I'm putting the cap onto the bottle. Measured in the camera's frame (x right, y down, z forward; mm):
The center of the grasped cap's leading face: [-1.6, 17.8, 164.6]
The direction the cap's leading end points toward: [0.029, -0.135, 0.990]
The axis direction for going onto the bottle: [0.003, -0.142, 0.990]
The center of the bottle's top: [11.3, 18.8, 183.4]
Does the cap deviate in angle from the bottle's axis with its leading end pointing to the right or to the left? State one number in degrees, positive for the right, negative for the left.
1
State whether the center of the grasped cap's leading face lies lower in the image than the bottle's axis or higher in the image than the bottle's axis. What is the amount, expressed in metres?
Higher, 0.004 m
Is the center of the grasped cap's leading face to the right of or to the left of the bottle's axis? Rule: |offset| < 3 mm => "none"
Left
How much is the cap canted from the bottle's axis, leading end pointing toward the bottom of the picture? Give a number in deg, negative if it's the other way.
0
